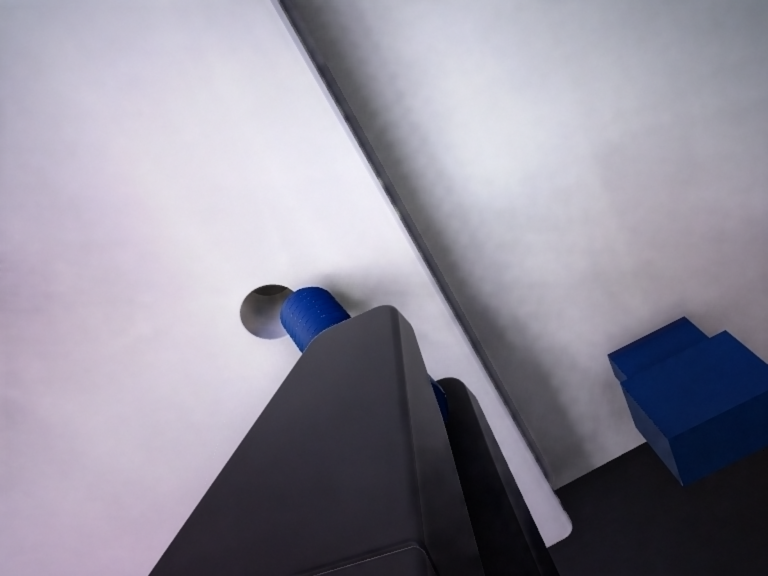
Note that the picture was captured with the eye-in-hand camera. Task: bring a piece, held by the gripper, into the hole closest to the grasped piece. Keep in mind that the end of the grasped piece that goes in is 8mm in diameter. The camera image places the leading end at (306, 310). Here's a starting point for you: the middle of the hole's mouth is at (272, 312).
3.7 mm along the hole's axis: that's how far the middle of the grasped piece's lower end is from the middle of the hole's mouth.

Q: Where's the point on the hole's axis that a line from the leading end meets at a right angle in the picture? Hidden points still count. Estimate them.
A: (273, 325)
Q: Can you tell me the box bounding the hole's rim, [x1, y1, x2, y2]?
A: [241, 285, 303, 339]
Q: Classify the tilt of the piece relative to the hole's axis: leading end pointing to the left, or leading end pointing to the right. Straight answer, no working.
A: left
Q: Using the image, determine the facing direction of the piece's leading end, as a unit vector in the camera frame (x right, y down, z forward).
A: [-0.45, -0.43, 0.79]
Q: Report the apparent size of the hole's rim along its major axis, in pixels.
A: 62 px
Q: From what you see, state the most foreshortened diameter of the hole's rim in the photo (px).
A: 53 px
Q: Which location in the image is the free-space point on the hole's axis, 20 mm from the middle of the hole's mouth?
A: (280, 392)
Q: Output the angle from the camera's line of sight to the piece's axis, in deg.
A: 35.4°
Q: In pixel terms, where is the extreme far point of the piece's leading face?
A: (309, 334)
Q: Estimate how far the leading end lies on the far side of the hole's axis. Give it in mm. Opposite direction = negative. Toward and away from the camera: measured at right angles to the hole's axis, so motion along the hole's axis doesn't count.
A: -1.7
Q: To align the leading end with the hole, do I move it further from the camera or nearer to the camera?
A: further
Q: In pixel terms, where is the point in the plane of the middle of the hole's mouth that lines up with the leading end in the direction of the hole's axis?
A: (304, 297)
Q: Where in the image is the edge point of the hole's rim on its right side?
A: (303, 308)
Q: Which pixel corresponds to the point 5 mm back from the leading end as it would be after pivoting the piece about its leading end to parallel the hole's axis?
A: (310, 327)
